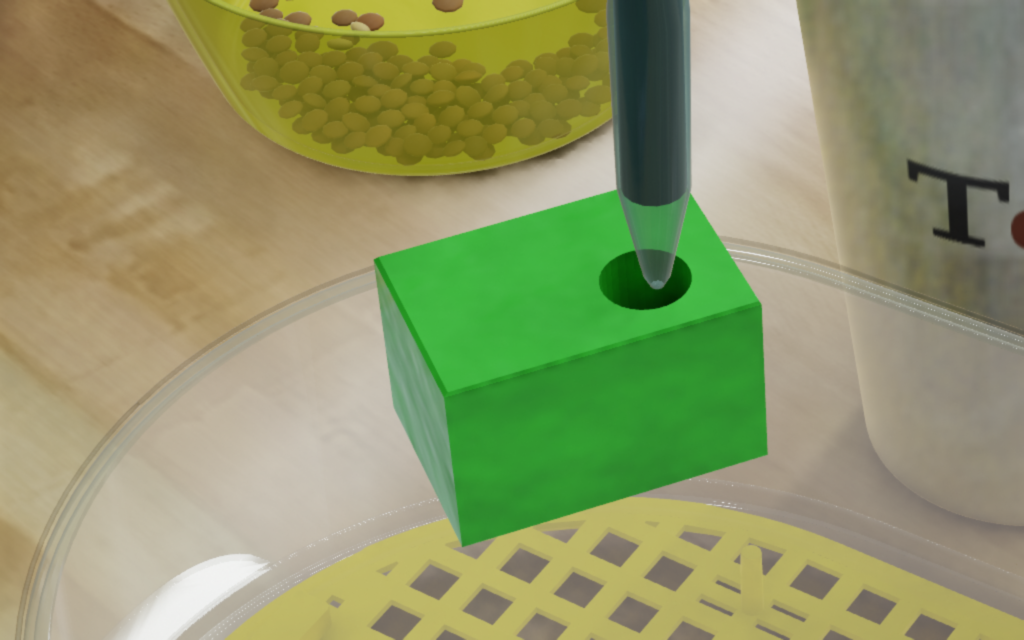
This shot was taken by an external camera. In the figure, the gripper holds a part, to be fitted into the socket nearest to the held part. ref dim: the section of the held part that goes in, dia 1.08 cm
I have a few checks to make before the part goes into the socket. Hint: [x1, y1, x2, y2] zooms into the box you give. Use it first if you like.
[510, 40, 860, 390]
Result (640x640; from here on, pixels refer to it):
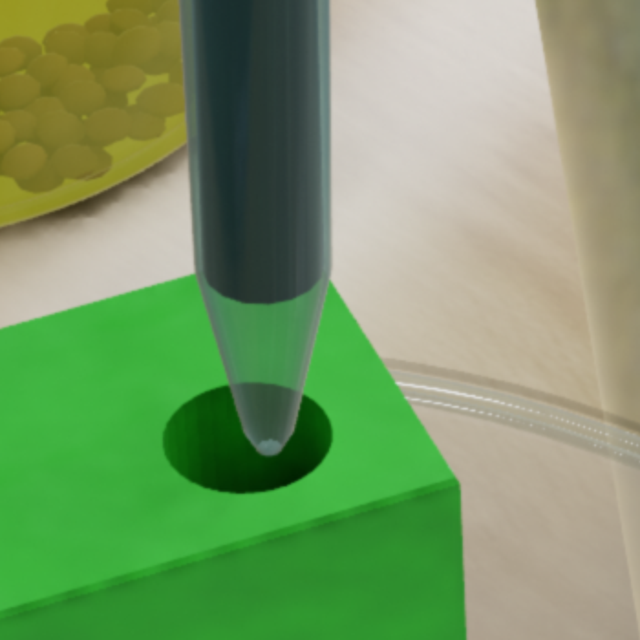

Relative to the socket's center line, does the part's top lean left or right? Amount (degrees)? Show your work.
Bottom at (269, 447)
30 mm back along its center line: (259, 141)
If it were straight, that would be at (249, 147)
The difference has a component of 10.0 px right
At about 13.25 px/mm, that's 10.0 / 13.25 = 0.8 mm
Its top leans asin(0.8 / 30) = 2° that way, so its bottom points left
Final answer: right, 2°

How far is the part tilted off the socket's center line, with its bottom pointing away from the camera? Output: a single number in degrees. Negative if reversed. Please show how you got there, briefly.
Bottom at (269, 447)
30 mm back along its center line: (259, 141)
If it were straight, that would be at (249, 147)
The difference has a component of 4.6 px farther from the camera
At about 8.16 px/mm, that's 4.6 / 8.16 = 0.6 mm
Its top leans asin(0.6 / 30) = 1° that way, so its bottom points closer to the camera
Final answer: -1

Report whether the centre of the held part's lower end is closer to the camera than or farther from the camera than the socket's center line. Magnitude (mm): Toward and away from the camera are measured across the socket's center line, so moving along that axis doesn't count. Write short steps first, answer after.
Bottom at (269, 447), socket at (247, 437)
Gap along the axis ≈ 2.4 mm
Pushed straight in, it lands at (270, 470)
Its miss has a component of 34.9 px closer to the camera
Scale that way ≈ 8.25 px/mm
Offset = 34.9 / 8.25 = 4.2 mm
Final answer: closer, 4.2 mm
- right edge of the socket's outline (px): (332, 431)
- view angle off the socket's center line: 49°
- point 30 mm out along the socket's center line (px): (227, 139)
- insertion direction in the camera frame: [0.08, 0.75, 0.66]
